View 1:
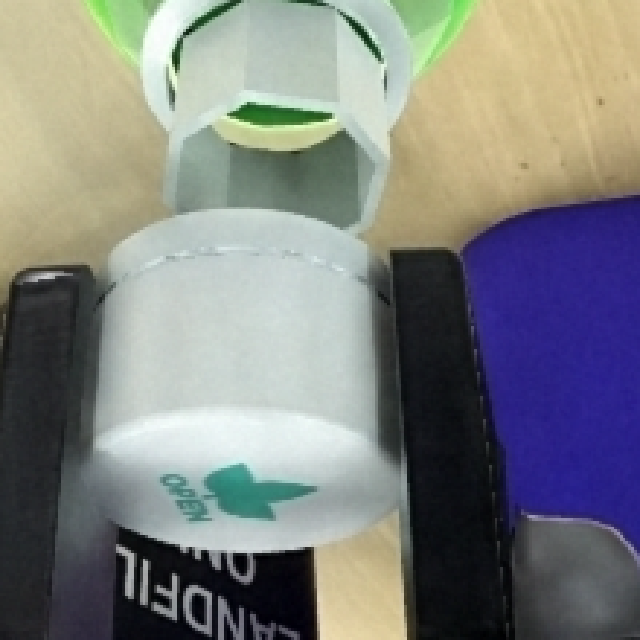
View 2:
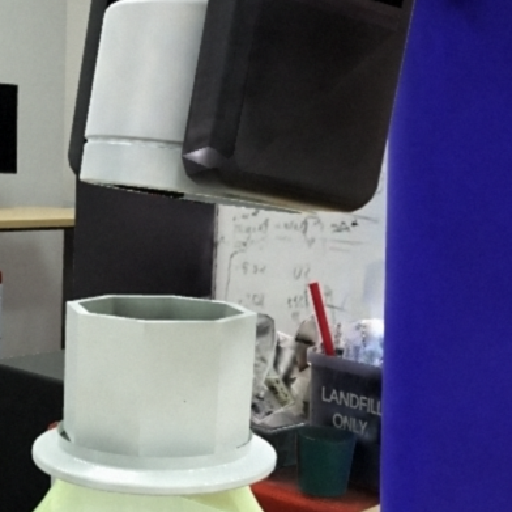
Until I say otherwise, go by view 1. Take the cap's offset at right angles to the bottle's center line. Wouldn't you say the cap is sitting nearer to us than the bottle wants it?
No

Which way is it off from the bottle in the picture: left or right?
Left

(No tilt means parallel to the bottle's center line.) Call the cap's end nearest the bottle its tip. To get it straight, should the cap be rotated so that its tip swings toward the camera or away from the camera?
Away from the camera

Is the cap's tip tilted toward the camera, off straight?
Yes.

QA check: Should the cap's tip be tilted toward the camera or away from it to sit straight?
The tip should be tilted 7° away from the camera.
